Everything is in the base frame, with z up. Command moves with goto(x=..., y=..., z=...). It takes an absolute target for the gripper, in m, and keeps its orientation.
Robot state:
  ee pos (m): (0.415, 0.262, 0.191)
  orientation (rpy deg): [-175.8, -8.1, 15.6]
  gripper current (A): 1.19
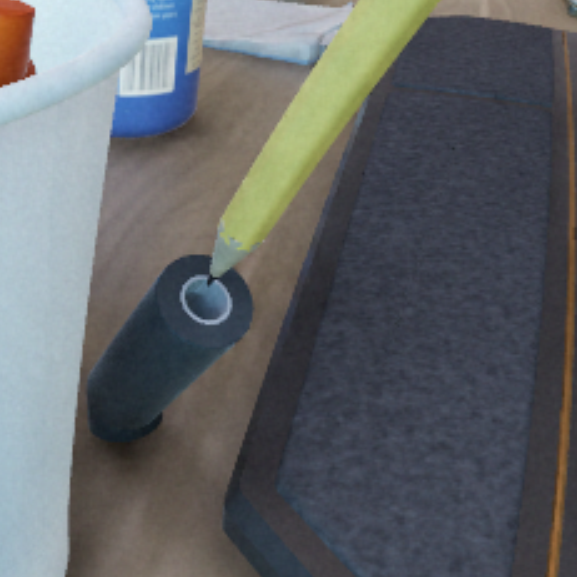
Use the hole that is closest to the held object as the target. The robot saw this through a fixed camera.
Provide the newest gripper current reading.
1.19 A

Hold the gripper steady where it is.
goto(x=0.415, y=0.262, z=0.191)
